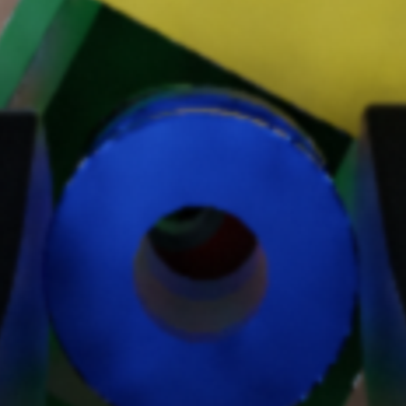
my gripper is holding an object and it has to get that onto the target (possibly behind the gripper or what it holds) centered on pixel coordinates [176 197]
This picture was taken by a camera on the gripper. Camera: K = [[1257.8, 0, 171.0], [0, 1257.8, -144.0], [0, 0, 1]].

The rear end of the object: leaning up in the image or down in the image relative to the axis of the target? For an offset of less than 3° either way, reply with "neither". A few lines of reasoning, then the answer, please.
Leading end at (203, 222)
10 mm back along its center line: (201, 257)
If it were straight, that would be at (203, 247)
The difference has a component of 10.3 px down in the image
At about 15.69 px/mm, that's 10.3 / 15.69 = 0.7 mm
Its rear end leans asin(0.7 / 10) = 4° that way, so its leading end points up in the image
Answer: down
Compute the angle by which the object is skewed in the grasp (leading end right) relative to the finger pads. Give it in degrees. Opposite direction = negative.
1
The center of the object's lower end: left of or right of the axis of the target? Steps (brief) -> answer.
Leading end at (203, 222), target at (176, 197)
Gap along the axis ≈ 17.7 mm
Pushed straight on, it lands at (204, 189)
Its miss has a component of 28.0 px right
Scale that way ≈ 11.42 px/mm
Offset = 28.0 / 11.42 = 2.5 mm
Answer: right
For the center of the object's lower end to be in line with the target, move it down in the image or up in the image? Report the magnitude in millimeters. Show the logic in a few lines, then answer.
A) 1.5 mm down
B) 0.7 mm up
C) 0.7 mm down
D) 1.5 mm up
Leading end at (203, 222), target at (176, 197)
Gap along the axis ≈ 17.7 mm
Pushed straight on, it lands at (204, 189)
Its miss has a component of 8.6 px up in the image
Scale that way ≈ 11.71 px/mm
Offset = 8.6 / 11.71 = 0.7 mm
Answer: C
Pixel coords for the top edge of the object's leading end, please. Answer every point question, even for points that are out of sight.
(203, 85)
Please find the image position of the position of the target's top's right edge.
(285, 198)
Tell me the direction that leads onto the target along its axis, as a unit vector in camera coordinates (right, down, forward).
[0.03, 0.13, 0.99]
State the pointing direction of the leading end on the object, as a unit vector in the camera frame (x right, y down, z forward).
[0.04, 0.06, 1.00]
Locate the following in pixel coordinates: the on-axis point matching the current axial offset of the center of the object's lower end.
(170, 232)
